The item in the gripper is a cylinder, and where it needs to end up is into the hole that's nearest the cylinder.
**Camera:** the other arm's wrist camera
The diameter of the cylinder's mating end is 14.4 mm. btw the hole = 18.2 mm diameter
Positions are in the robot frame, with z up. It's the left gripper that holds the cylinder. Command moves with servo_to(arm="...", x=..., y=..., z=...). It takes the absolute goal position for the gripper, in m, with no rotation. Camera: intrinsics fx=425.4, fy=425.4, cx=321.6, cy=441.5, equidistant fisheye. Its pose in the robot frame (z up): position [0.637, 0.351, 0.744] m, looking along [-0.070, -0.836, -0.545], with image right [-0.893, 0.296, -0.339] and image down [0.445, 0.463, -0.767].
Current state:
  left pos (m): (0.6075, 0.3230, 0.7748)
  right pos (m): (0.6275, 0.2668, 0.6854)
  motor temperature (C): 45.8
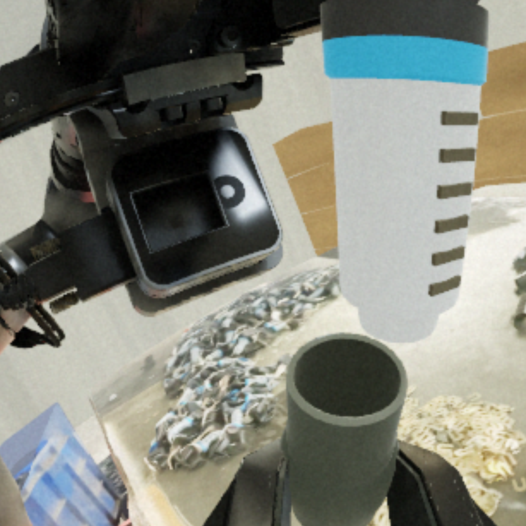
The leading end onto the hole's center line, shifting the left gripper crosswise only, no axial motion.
servo_to(arm="left", x=0.6091, y=0.3159, z=0.7789)
